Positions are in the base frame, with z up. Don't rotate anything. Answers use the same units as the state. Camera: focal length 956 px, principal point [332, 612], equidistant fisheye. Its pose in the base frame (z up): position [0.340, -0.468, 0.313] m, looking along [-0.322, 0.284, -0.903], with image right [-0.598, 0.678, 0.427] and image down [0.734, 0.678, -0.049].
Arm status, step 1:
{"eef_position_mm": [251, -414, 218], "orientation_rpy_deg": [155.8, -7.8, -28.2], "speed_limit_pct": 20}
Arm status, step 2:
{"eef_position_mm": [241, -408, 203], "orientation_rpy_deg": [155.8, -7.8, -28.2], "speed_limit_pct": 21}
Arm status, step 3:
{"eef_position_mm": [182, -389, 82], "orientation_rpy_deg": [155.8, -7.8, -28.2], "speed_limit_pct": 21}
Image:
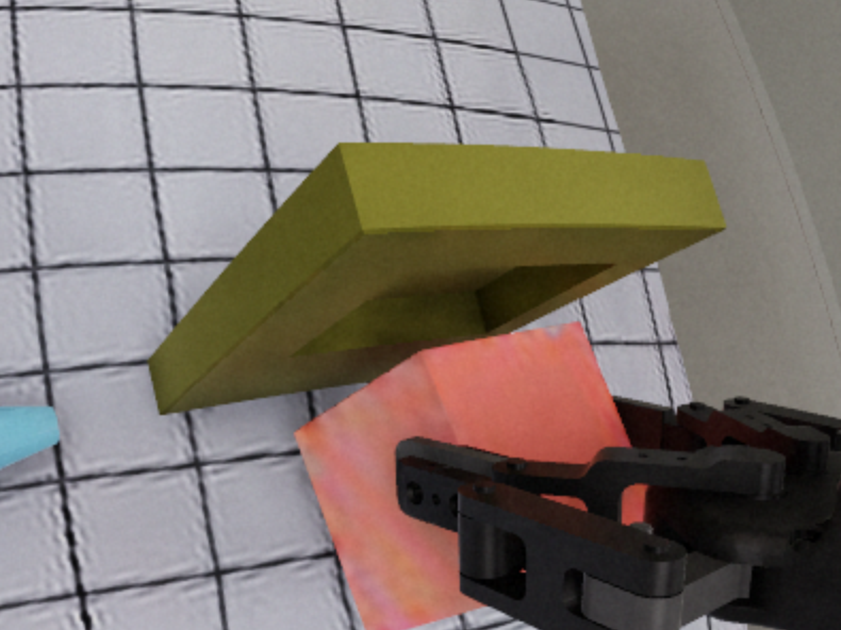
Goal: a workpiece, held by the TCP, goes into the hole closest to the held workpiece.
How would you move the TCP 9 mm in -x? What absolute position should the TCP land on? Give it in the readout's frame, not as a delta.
[173, -389, 82]
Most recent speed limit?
21%
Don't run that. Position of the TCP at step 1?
[251, -414, 218]
